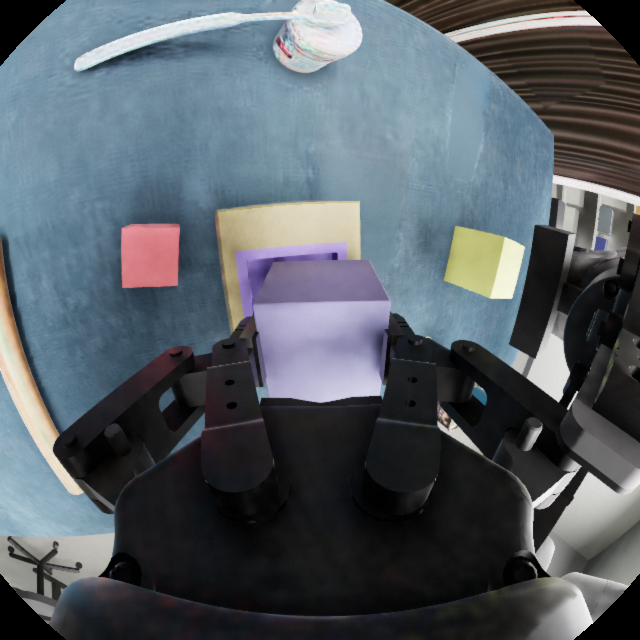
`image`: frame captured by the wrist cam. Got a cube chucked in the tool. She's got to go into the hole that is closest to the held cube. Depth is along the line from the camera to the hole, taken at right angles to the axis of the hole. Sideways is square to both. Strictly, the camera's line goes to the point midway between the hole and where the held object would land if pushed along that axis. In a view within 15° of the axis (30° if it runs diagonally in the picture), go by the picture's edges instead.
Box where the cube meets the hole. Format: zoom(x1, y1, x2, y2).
zoom(210, 180, 430, 400)
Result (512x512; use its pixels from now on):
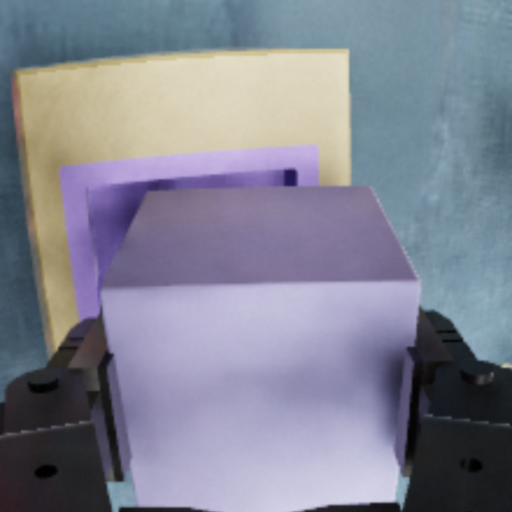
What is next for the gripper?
Tilt the cube's tail end 13 deg to the right, pivoting on its leading end. Move the cube 12.3 mm to the left and 5.8 mm toward the viewer. Then slide it straight in.
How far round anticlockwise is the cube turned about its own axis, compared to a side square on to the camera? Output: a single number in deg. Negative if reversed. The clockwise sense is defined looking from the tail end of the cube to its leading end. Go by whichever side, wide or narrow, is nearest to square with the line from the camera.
1
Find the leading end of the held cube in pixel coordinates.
(261, 287)
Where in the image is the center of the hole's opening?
(199, 277)
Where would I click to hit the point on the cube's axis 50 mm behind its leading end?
(263, 416)
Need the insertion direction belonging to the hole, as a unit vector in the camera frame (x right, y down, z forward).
[-0.20, -0.38, 0.90]
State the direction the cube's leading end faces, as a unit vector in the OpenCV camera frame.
[0.00, -0.49, 0.87]
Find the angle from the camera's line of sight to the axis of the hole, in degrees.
19 deg
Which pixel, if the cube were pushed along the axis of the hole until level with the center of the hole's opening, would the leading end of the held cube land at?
(253, 274)
